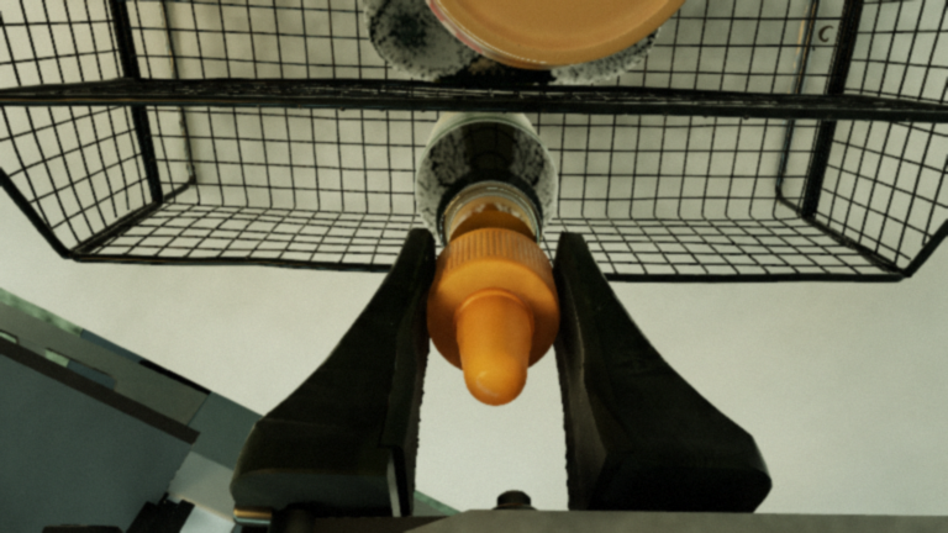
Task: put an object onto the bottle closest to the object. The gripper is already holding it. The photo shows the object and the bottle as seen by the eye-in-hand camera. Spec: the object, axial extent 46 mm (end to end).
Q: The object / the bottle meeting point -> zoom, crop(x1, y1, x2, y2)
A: crop(350, 130, 670, 450)
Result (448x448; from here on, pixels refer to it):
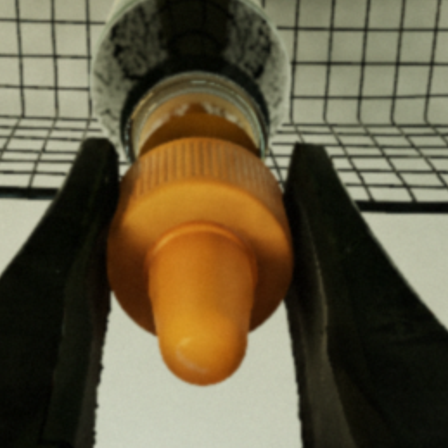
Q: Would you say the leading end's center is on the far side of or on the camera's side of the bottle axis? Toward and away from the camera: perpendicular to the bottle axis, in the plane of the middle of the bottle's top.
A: Far side
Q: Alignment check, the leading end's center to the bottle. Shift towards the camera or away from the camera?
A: Towards
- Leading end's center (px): (198, 219)
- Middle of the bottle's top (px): (198, 174)
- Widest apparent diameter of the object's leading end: 176 px
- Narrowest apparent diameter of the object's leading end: 159 px
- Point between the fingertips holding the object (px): (199, 177)
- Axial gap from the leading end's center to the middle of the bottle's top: 1.9 cm
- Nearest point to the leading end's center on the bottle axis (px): (202, 211)
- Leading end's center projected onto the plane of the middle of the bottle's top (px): (195, 181)
